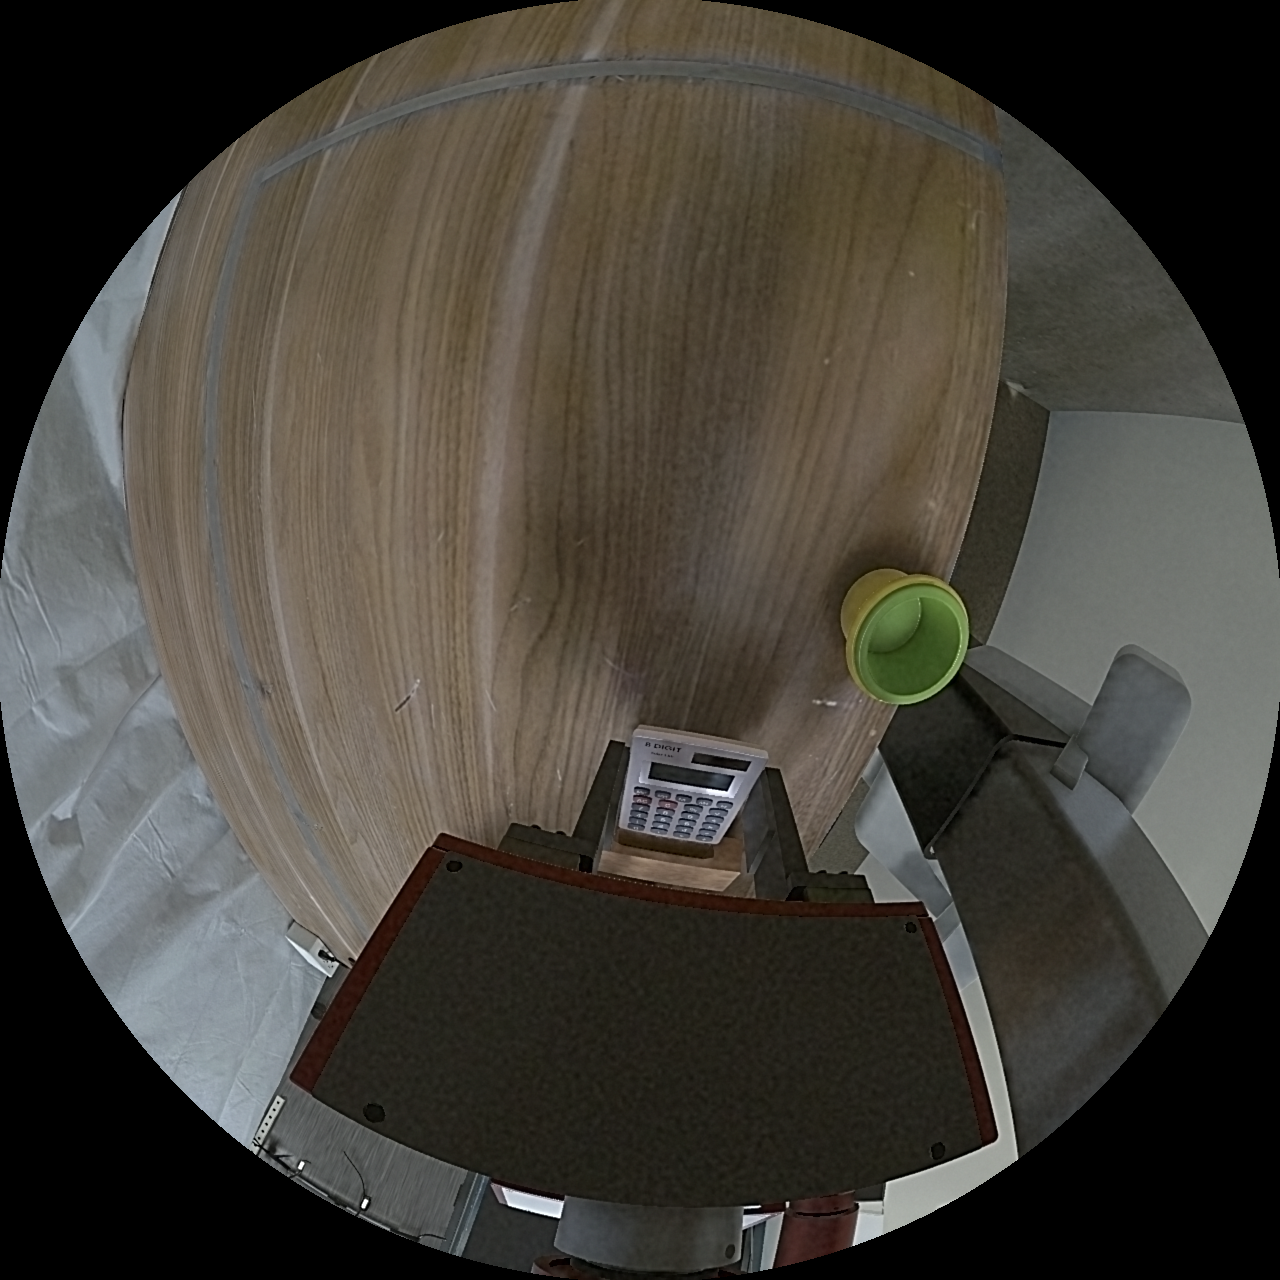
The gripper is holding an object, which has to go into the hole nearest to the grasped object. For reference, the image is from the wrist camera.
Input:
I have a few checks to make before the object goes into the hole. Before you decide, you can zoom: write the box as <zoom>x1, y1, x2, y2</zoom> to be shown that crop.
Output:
<zoom>570, 730, 740, 900</zoom>
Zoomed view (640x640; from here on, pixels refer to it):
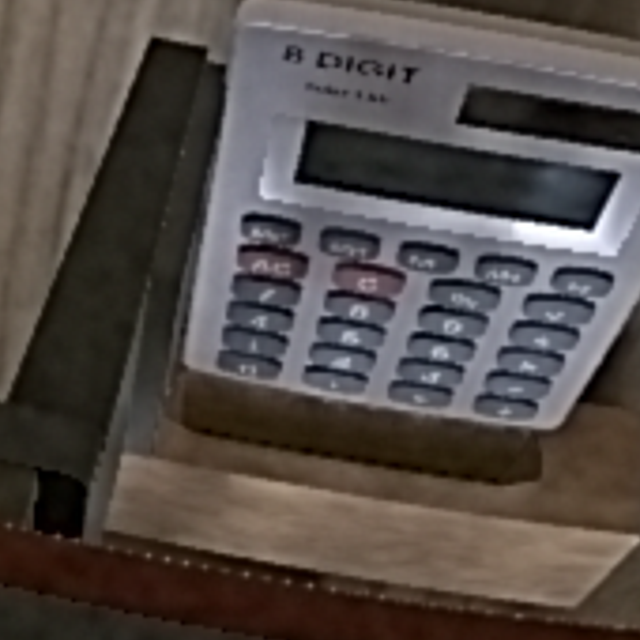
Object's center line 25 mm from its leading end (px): (401, 310)

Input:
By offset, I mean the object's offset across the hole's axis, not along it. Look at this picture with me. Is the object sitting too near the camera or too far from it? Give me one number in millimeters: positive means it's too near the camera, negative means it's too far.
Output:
-4 mm

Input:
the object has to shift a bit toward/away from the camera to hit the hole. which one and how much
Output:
toward, 4 mm

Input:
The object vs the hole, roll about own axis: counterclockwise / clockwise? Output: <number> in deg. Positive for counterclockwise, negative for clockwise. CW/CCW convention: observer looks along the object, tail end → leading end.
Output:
0.7

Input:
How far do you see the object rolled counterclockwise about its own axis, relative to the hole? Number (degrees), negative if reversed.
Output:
0.7

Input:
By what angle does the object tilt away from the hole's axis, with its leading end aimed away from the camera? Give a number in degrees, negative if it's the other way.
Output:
-4.0
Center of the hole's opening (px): (355, 431)
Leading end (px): (371, 387)
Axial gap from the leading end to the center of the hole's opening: 8 mm
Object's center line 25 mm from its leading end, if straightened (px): (395, 320)
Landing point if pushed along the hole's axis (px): (364, 406)
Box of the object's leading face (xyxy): [194, 352, 547, 429]

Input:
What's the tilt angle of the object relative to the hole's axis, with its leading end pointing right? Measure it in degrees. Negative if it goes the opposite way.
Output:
-0.8
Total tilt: 4.0°
